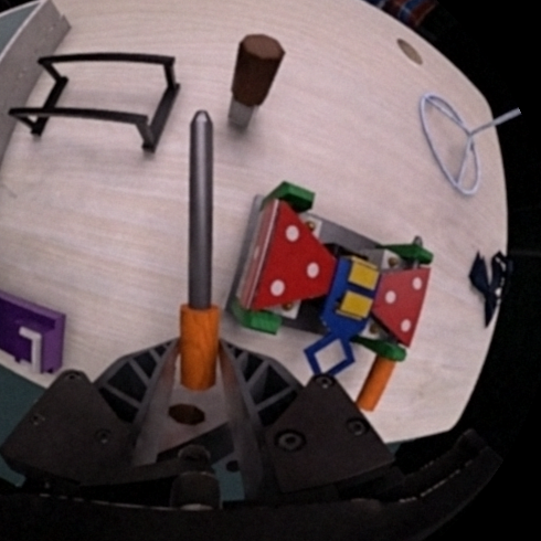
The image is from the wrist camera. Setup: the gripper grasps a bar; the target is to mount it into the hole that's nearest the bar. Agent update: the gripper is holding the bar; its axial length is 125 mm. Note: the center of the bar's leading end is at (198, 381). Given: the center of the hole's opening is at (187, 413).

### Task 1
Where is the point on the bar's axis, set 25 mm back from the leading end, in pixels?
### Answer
(199, 335)
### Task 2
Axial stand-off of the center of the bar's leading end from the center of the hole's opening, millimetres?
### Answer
19 mm
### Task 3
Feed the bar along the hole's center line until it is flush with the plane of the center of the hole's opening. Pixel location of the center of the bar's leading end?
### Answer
(190, 411)
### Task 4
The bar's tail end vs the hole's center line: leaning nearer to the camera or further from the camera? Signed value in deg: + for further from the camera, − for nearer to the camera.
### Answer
-7
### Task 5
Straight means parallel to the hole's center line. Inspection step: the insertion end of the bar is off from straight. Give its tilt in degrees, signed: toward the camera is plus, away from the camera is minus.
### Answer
-7°
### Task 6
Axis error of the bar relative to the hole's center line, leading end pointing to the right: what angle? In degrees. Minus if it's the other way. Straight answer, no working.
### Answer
10
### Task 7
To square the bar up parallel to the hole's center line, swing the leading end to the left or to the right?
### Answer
Left
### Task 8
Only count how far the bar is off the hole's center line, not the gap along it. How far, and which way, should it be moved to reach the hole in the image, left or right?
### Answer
2 mm left
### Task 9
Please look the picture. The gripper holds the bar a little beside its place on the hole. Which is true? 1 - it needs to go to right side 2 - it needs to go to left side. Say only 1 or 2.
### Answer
2
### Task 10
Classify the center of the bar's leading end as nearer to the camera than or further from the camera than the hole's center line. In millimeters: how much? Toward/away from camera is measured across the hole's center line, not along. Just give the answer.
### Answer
3 mm further
